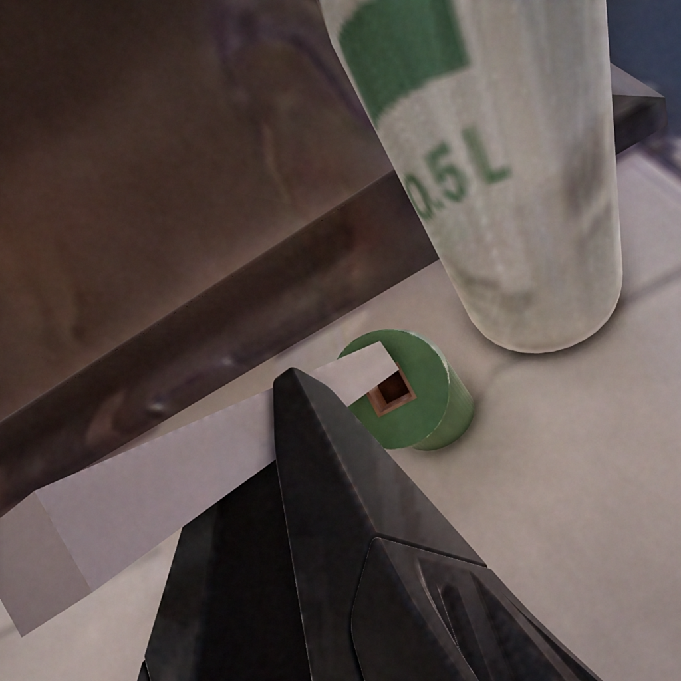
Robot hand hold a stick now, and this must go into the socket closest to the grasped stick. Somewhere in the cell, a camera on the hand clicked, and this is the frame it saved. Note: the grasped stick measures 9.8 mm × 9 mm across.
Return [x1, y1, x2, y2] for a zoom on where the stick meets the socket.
[320, 270, 480, 430]
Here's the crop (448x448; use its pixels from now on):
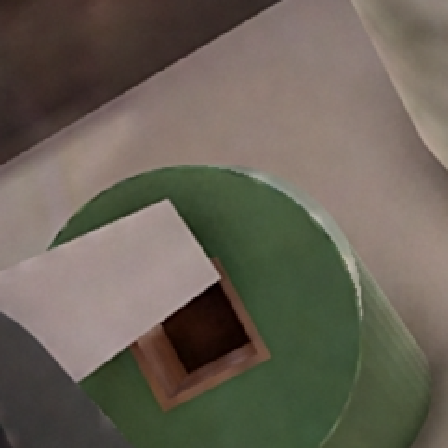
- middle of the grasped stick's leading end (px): (153, 265)
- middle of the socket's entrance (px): (190, 334)
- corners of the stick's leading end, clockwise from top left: (88, 253), (167, 198), (221, 277), (140, 331)
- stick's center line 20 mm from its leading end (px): (88, 303)
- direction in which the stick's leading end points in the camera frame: [0.33, -0.11, 0.94]
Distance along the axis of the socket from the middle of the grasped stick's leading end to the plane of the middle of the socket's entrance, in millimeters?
Unclear from nearly end-on: probably 7 to 22 mm. A side view would settle it.
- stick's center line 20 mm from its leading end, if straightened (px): (121, 282)
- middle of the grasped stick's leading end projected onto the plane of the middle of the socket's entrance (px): (166, 259)
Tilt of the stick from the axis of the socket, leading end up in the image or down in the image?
up
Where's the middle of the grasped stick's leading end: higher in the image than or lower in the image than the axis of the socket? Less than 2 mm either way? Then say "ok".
higher
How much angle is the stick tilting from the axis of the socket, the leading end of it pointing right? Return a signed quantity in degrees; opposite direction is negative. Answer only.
8
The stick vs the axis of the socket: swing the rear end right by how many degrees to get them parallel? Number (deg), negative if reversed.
8
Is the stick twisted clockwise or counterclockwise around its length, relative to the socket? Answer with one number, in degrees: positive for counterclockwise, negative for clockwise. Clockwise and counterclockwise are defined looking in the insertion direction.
6
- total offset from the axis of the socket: 8.0 mm
